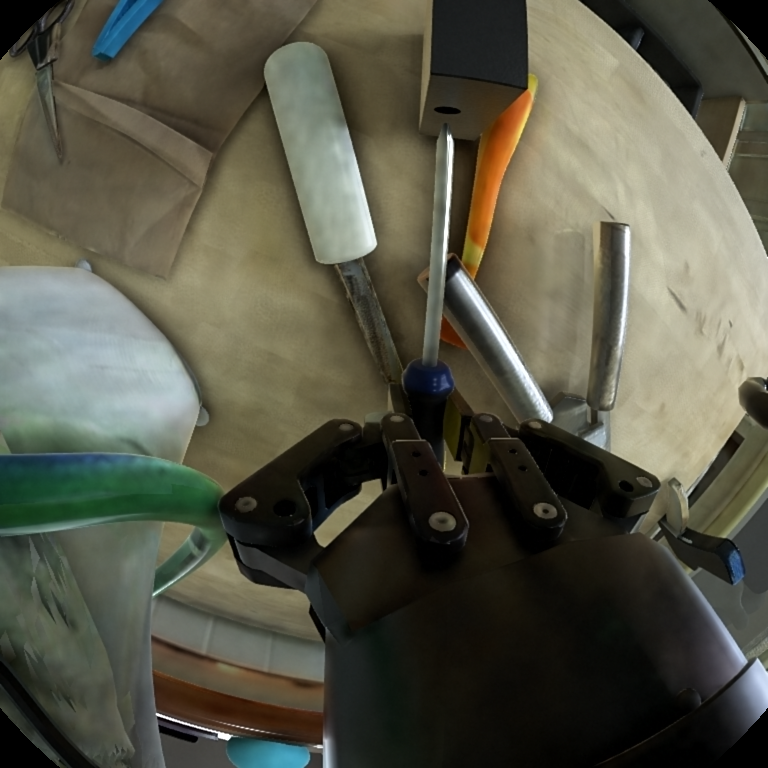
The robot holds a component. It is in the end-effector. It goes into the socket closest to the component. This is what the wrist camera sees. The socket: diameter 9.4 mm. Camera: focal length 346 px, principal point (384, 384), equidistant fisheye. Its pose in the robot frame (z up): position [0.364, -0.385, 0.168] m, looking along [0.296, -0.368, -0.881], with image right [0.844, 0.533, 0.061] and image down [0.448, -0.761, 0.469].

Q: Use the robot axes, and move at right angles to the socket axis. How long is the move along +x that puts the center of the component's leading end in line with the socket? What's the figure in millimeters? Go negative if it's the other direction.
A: -1.6
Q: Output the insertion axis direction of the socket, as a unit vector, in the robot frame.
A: [-0.49, 0.87, 0.00]
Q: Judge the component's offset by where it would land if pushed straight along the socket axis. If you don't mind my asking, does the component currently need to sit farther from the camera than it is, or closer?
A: closer
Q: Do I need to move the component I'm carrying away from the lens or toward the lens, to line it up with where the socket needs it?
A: I need to move it toward the lens.
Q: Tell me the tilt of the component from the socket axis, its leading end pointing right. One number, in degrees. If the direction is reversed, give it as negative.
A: -1
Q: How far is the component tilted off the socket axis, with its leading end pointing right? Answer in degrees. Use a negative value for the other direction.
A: -1
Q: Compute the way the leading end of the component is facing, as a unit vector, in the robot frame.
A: [-0.51, 0.86, 0.01]
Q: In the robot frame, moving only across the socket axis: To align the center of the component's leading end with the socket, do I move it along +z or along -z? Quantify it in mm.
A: +z, 9.3 mm
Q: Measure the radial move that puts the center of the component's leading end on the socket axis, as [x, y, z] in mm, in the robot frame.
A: [-1.6, -0.9, 9.3]
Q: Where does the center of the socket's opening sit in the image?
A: (447, 110)
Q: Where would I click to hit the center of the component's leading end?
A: (446, 123)
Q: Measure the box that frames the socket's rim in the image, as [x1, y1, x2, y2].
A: [433, 106, 460, 114]
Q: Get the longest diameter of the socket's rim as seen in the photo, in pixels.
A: 27 px
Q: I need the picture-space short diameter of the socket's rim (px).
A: 8 px
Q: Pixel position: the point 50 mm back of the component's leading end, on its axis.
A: (440, 247)
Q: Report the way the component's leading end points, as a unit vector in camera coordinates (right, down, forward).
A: [0.03, -0.88, -0.47]
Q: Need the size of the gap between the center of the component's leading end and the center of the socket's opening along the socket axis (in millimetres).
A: 2.5 mm
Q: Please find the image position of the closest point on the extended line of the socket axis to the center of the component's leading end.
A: (447, 116)
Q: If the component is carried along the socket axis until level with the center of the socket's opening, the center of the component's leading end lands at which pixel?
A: (446, 117)
